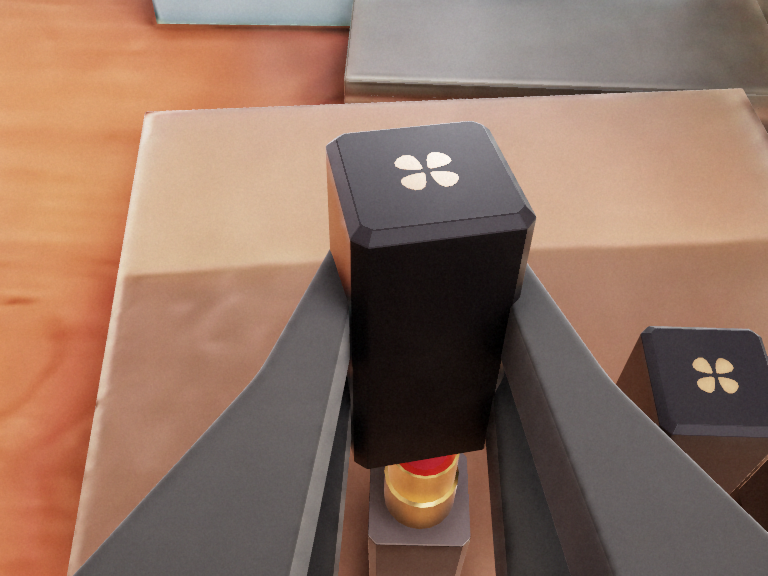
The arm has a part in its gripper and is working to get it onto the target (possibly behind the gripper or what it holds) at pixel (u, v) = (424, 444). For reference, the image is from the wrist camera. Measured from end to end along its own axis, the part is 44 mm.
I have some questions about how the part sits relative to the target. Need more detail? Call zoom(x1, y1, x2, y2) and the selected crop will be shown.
zoom(170, 120, 620, 570)
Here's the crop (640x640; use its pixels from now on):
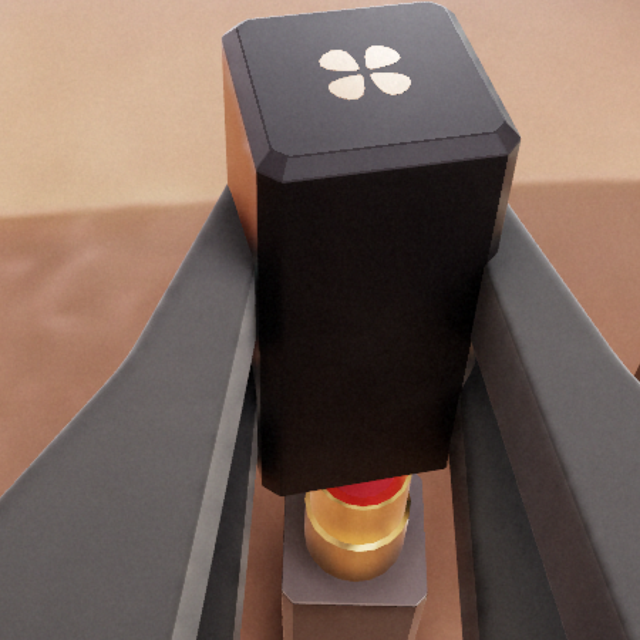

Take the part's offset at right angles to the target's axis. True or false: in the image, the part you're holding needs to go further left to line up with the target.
False

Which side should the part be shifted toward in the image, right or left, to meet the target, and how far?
Right, 3.1 mm

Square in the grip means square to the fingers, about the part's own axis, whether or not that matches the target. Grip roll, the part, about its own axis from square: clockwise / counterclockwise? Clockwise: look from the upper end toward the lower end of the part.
Counterclockwise

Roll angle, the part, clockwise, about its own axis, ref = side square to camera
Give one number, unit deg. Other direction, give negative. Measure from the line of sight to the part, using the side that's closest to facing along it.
-16

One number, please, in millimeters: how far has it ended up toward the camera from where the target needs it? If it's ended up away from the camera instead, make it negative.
+4.7 mm

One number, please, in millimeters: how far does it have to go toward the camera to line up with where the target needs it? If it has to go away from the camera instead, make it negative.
-4.7 mm

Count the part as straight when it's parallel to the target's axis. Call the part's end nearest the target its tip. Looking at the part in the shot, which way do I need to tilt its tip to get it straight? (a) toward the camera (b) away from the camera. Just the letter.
b

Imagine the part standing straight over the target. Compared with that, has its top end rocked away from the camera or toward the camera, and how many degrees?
Away from the camera, 8 degrees.

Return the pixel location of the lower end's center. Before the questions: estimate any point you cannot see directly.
[341, 401]

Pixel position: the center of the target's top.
[362, 461]

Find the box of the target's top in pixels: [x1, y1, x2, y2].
[310, 415, 413, 510]

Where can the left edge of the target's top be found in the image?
[311, 456]

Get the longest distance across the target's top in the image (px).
102

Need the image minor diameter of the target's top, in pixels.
93

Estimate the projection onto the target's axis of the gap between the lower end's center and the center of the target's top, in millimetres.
23.9

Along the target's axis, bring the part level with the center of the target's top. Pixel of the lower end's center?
[335, 493]
